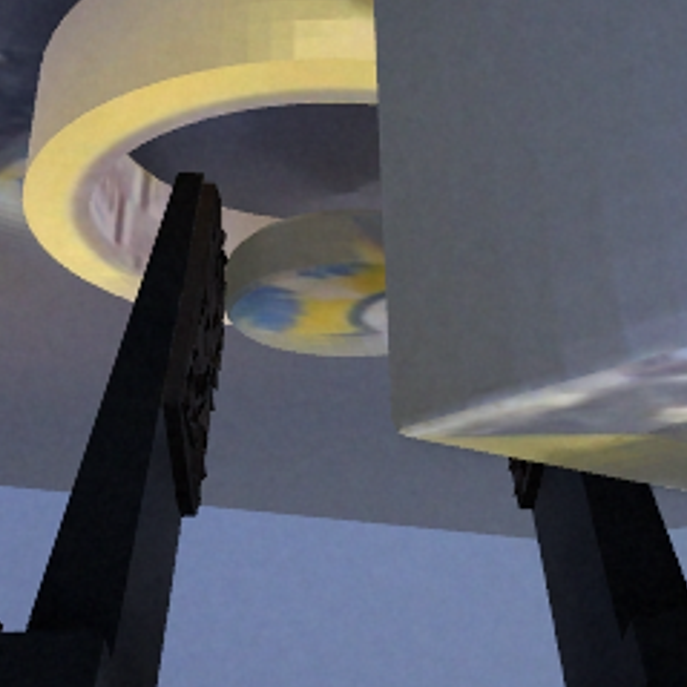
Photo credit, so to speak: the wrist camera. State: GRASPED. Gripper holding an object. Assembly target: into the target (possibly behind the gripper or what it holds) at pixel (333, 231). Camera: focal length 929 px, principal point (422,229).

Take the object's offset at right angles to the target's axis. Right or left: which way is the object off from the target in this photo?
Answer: It's off to the right.
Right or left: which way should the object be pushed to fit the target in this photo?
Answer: It should be pushed to the left.
